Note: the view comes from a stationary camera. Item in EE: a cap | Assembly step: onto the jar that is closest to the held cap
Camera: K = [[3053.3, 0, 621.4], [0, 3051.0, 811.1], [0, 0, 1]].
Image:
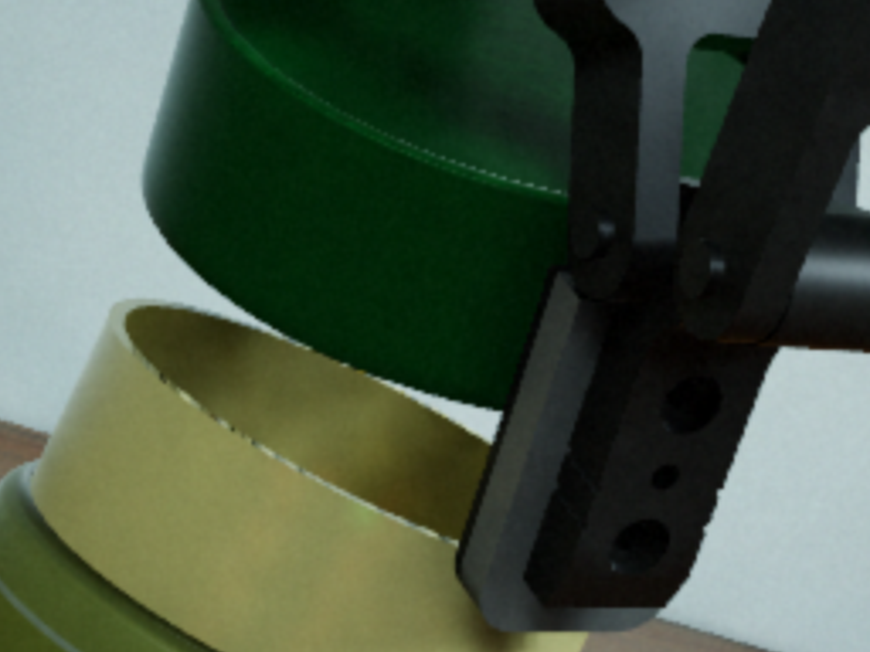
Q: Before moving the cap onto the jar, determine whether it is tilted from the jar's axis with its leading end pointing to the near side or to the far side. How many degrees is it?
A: 16° to the far side

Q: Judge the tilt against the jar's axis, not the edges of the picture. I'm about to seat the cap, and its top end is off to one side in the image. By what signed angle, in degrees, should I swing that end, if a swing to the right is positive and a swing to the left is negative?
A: 9°

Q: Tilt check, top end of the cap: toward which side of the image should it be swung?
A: Right
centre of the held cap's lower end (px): (460,252)
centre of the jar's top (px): (371,436)
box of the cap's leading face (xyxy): [140, 101, 767, 424]
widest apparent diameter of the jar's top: 572 px
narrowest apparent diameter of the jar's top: 120 px
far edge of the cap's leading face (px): (502,137)
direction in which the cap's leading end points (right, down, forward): [-0.29, 0.79, 0.54]
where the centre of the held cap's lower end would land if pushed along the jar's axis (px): (369,435)
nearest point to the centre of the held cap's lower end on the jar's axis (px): (463,253)
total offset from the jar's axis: 0.4 mm
